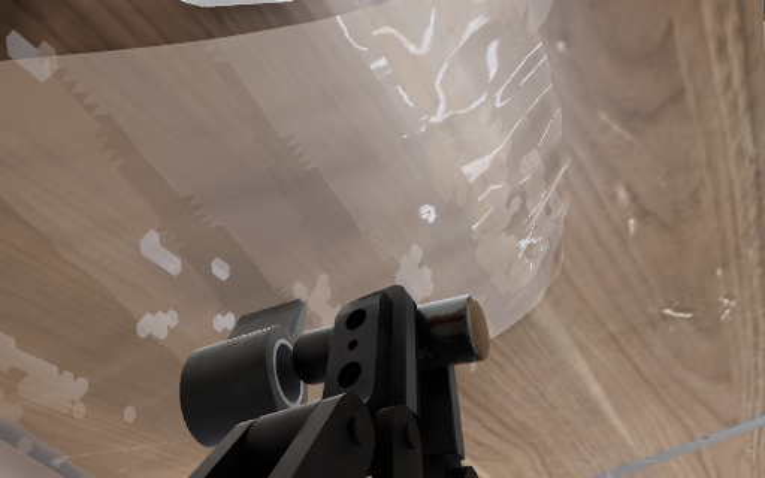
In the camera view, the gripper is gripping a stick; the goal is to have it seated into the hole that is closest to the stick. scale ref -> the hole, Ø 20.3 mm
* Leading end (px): (309, 357)
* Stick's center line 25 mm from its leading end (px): (368, 346)
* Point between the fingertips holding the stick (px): (398, 342)
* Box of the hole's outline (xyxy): [275, 343, 300, 403]
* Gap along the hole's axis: 8.3 mm
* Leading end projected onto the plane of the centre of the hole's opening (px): (286, 364)
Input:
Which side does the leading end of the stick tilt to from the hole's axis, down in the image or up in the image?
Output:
Up
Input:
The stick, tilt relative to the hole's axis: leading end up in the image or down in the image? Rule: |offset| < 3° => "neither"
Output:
Up
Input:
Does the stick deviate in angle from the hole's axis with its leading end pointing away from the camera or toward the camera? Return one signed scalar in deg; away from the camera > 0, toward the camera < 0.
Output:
+22.5
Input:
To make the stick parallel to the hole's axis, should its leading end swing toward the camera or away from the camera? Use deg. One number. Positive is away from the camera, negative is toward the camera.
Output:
-22.5
